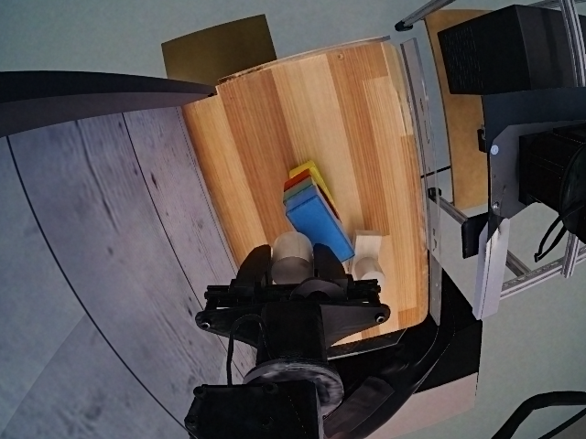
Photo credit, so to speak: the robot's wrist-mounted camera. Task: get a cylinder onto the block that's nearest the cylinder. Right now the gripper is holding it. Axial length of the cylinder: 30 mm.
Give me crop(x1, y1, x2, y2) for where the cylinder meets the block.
crop(160, 80, 410, 330)
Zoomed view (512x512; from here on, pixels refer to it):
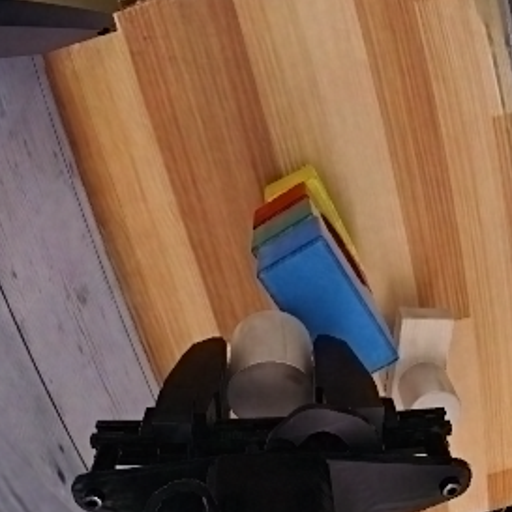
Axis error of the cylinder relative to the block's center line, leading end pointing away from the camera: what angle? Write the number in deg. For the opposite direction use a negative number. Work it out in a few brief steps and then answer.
If it were straight, the cylinder would be seen about 28° from end-on
It's seen about 34° from end-on
Its back end leans 34 - 28 = 6° away from the camera, so its leading end points toward the camera
So: -6
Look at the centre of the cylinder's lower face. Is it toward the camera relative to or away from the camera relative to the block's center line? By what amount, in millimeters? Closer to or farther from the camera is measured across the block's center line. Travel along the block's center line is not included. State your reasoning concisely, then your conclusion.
Leading end at [270, 343], block at [331, 320]
Gap along the axis ≈ 10.2 mm
Pushed straight on, it lands at [271, 330]
Its miss has a component of 5.1 px away from the camera
Scale that way ≈ 2.39 px/mm
Offset = 5.1 / 2.39 = 2.1 mm
So: Away, 2.1 mm
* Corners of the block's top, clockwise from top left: [254, 275], [322, 235], [400, 360], [337, 394]
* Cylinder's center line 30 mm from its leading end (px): [270, 396]
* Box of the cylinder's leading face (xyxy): [231, 309, 310, 374]
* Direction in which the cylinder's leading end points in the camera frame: [0.00, -0.48, 0.88]
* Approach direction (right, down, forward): [0.01, -0.39, 0.92]
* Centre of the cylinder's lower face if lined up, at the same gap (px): [333, 332]
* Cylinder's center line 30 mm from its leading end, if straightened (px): [270, 388]
